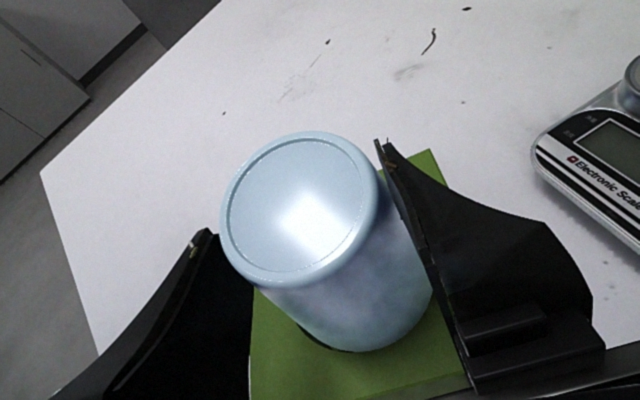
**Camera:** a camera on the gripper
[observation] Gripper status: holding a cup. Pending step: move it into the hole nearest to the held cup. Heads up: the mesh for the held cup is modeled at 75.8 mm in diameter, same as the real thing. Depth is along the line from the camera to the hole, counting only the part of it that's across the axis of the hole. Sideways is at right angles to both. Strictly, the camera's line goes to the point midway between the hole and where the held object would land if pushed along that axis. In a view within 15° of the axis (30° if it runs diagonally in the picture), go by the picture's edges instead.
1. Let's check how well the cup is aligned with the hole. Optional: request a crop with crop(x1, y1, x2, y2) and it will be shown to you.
crop(170, 40, 530, 400)
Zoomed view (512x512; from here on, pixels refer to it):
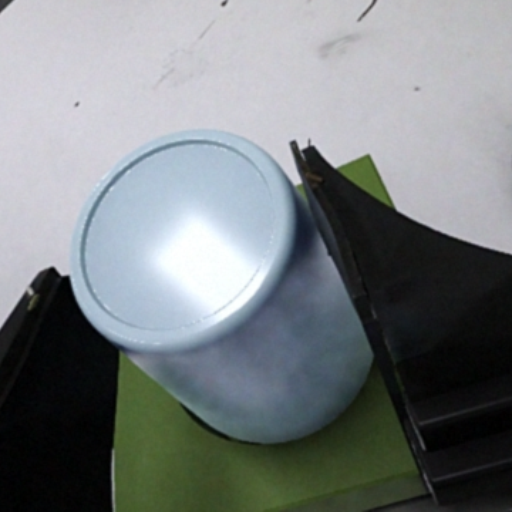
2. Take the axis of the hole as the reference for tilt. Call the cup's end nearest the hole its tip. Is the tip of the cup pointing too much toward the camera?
No
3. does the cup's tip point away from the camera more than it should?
yes
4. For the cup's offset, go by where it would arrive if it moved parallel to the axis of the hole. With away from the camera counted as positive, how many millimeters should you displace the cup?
5.7 mm
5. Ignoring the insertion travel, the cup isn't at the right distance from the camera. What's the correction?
Move it farther from the camera.
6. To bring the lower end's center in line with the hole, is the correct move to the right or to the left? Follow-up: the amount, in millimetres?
left, 1.2 mm
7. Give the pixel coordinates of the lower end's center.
(265, 327)
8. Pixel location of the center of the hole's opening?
(261, 328)
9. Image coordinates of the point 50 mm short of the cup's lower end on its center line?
(217, 276)
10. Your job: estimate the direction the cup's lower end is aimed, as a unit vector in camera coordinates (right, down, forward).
[0.34, 0.43, 0.84]
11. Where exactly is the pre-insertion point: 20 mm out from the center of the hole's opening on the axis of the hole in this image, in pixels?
(238, 304)
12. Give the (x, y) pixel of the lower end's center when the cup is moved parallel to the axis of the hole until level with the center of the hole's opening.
(272, 335)
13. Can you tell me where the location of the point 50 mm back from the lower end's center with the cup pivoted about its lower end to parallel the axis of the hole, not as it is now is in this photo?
(198, 257)
